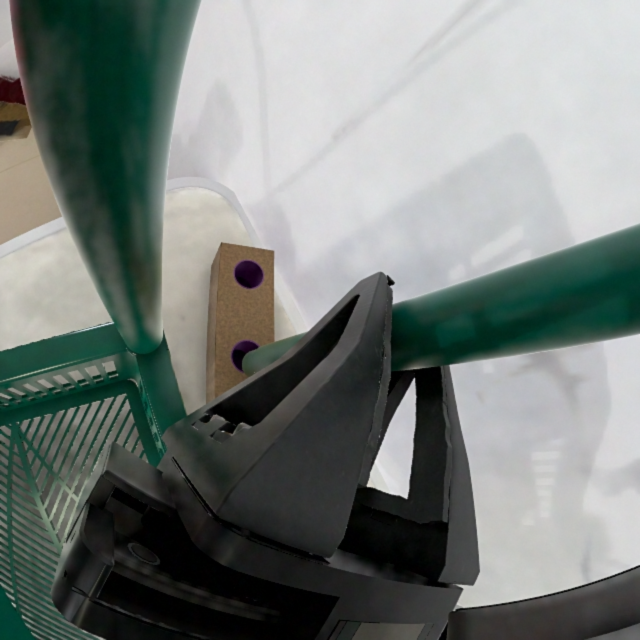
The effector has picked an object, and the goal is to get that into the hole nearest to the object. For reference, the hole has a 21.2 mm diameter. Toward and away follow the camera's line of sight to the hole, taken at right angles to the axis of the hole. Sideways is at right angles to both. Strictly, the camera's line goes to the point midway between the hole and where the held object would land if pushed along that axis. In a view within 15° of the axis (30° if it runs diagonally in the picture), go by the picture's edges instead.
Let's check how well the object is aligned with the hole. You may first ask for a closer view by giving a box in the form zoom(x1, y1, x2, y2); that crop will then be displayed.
zoom(200, 310, 300, 410)
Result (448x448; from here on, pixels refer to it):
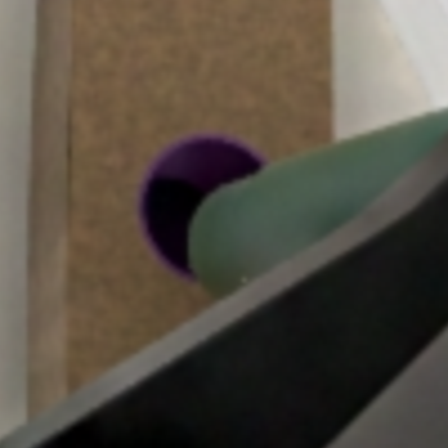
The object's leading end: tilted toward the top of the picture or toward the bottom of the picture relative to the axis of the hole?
up
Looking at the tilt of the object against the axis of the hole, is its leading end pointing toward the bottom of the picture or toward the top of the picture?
up
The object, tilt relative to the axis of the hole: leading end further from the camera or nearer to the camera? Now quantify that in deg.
nearer, 2 degrees
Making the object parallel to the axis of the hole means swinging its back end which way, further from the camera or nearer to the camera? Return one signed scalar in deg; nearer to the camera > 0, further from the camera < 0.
2
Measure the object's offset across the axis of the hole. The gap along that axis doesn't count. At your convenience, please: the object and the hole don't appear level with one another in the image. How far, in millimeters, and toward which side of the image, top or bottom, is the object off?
Toward the bottom, 7.3 mm
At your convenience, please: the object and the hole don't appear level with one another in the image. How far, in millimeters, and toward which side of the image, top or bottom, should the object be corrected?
Toward the top, 7.3 mm
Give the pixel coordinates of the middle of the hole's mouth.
(213, 209)
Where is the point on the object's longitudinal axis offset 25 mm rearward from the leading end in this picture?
(321, 233)
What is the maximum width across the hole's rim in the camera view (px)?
143 px
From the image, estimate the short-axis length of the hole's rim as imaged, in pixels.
134 px
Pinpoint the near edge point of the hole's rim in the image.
(153, 243)
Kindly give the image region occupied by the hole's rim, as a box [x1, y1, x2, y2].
[144, 139, 280, 279]
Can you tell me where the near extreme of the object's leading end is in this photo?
(195, 279)
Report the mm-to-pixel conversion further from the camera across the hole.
6.3
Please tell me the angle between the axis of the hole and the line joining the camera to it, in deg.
18 degrees
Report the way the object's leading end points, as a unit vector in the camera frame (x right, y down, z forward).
[-0.53, 0.19, 0.83]
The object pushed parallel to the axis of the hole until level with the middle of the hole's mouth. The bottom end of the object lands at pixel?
(219, 262)
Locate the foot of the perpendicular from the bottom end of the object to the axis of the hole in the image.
(242, 190)
